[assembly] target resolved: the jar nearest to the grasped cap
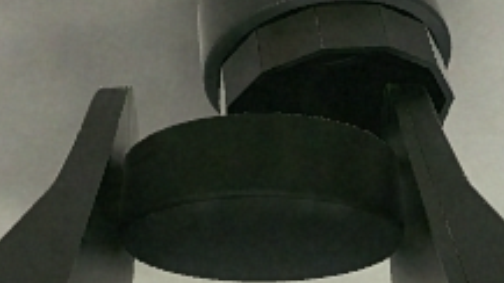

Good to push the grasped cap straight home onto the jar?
No. Swing the grasped cap's back end 7° right and 8° toward the camera, pivoting on its leading end. Shift the grasped cap 14.8 mm right. Then push it straight on.

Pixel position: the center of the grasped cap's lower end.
(260,171)

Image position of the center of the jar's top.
(337,119)

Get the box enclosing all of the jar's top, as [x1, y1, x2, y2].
[224, 46, 452, 180]

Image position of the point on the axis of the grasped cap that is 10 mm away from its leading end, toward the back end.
(261,227)

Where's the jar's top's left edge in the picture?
(223,138)

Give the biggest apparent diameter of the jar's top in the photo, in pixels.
230 px

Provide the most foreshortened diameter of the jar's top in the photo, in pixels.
129 px

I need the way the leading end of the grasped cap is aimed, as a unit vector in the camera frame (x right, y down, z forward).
[0.00, -0.85, 0.53]

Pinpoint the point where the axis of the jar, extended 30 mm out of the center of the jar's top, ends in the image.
(371,280)

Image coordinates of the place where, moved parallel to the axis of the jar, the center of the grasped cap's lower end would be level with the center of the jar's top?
(256,134)

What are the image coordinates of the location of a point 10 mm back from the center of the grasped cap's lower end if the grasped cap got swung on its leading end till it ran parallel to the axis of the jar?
(267,223)
